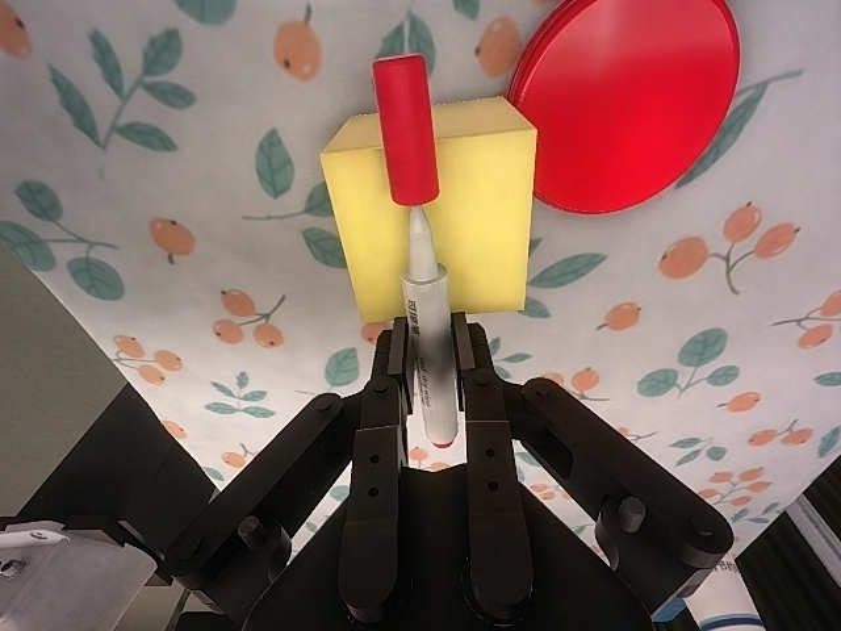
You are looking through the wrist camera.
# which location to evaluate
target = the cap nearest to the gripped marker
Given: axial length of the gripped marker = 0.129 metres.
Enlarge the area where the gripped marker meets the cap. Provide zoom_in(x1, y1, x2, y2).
zoom_in(340, 140, 480, 280)
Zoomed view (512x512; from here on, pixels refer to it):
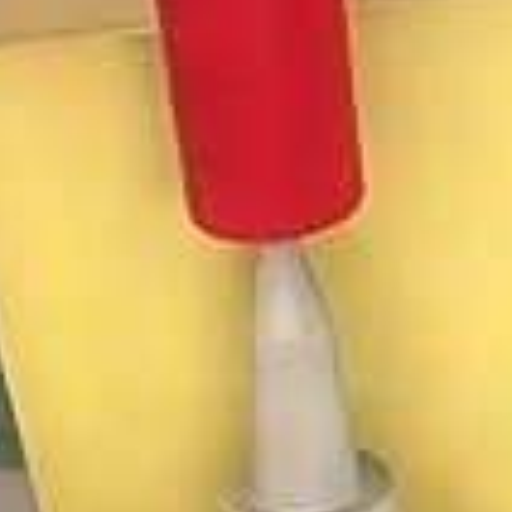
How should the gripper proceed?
It's lined up and straight, so push it straight in.
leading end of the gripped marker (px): (279, 238)
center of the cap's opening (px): (277, 212)
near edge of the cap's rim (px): (281, 240)
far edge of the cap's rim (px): (274, 186)
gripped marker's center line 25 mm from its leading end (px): (306, 477)
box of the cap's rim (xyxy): [204, 185, 352, 242]
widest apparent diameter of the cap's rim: 149 px
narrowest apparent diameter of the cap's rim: 54 px
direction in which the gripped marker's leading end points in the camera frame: [-0.10, -0.79, -0.60]
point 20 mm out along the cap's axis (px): (304, 413)
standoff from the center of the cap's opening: 3.0 mm
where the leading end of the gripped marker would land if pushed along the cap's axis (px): (275, 206)
